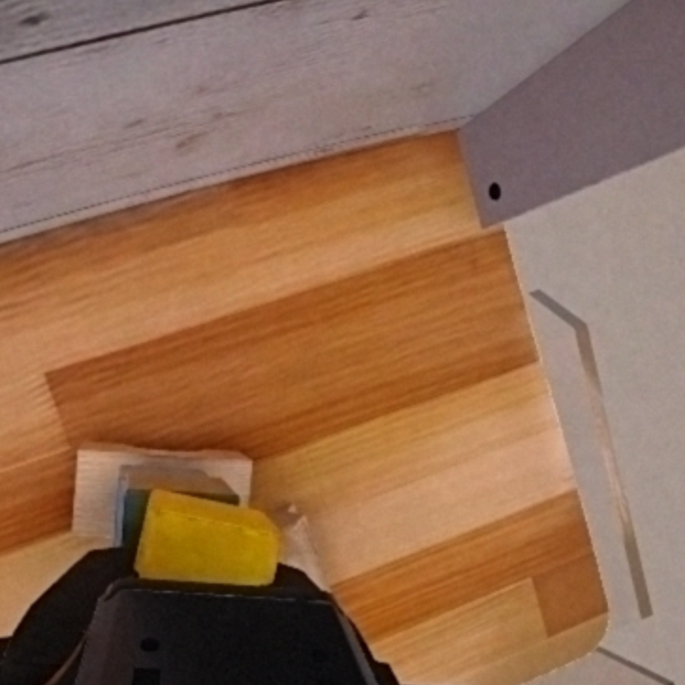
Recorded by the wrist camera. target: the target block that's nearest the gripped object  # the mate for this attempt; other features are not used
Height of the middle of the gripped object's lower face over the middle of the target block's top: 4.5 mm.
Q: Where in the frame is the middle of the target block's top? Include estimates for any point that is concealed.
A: [179, 549]
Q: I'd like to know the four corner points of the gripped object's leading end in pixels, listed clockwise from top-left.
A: [153, 487], [264, 511], [237, 624], [126, 603]
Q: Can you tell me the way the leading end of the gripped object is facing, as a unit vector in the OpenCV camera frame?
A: [-0.11, -0.03, 0.99]
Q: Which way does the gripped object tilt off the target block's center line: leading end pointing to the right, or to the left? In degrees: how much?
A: Right, 3 degrees
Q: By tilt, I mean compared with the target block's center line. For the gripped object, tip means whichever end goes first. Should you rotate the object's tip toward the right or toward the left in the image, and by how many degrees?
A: Toward the left, 3°
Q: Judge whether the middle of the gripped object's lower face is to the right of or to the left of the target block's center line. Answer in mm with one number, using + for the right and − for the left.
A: 3
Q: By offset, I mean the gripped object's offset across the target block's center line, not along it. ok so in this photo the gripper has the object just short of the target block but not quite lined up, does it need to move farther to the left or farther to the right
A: farther to the left
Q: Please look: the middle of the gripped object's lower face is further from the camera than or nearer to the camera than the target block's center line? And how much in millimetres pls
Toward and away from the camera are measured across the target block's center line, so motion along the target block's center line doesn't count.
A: Further, 2 mm
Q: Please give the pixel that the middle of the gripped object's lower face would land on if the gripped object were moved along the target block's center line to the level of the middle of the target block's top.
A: [194, 551]
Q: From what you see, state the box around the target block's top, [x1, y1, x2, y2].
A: [114, 488, 242, 607]
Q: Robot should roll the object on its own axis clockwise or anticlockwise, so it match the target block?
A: anticlockwise
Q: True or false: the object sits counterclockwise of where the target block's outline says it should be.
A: False.
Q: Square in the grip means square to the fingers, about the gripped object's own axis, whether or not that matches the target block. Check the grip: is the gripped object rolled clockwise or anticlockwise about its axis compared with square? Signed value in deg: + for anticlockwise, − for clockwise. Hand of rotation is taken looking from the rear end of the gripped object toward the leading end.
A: -7
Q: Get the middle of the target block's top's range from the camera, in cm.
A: 16.2 cm
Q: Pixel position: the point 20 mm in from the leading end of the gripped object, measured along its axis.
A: [199, 579]
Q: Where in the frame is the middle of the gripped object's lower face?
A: [196, 556]
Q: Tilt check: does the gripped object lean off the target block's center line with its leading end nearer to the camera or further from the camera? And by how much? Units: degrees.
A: Further, 3 degrees
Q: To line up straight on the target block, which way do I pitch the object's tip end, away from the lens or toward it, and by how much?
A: Toward the lens, 3°
